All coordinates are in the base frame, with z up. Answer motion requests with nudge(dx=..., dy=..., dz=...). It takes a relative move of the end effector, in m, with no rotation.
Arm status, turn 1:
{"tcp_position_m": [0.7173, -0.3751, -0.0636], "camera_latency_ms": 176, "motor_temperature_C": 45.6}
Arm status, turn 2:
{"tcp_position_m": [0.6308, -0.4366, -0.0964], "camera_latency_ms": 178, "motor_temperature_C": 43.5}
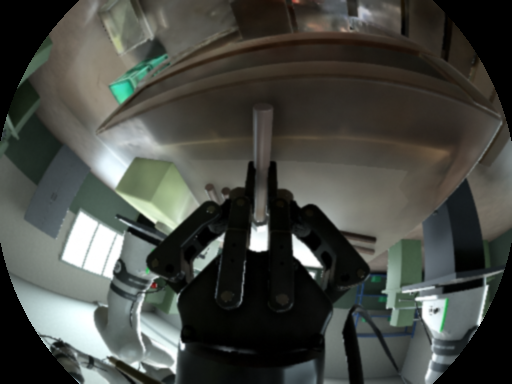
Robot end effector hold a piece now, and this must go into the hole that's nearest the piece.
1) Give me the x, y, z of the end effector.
[0.6308, -0.4366, -0.0964]
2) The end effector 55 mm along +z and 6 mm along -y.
nudge(dx=0.0000, dy=-0.0060, dz=0.0550)
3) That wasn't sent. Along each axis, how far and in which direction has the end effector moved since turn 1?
[-0.0865, -0.0615, -0.0328]
